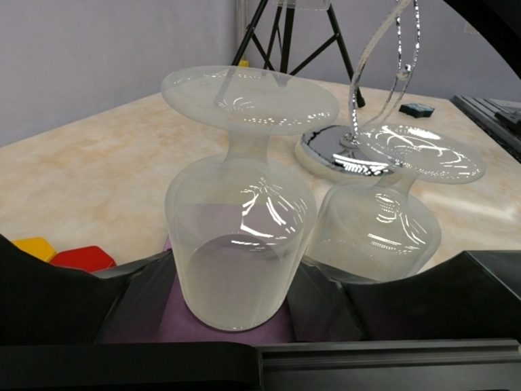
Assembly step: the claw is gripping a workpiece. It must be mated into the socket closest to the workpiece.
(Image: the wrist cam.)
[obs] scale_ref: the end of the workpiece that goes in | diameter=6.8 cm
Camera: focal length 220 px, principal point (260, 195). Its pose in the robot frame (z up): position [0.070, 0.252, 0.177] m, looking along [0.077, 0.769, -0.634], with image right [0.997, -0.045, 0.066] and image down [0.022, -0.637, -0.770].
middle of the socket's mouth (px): (235, 274)
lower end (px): (236, 272)
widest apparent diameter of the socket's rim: 109 px
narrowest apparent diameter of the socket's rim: 99 px
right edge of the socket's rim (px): (287, 272)
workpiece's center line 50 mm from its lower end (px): (241, 220)
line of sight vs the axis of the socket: 31 deg
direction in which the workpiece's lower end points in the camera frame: [-0.12, 0.76, 0.64]
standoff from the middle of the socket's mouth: 2.0 mm
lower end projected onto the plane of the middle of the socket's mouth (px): (236, 274)
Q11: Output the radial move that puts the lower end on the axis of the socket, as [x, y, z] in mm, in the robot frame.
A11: [-0.3, -0.1, 0.0]
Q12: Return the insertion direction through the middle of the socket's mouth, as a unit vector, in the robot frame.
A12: [0.00, 0.00, -1.00]
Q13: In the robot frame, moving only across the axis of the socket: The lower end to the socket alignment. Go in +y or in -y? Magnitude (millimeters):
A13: -y, 0.1 mm
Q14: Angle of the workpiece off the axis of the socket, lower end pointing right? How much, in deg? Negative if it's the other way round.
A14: -3
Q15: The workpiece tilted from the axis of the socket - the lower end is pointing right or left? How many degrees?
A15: left, 3 deg
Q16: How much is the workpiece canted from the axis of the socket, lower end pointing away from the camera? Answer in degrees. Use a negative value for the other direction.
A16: 1
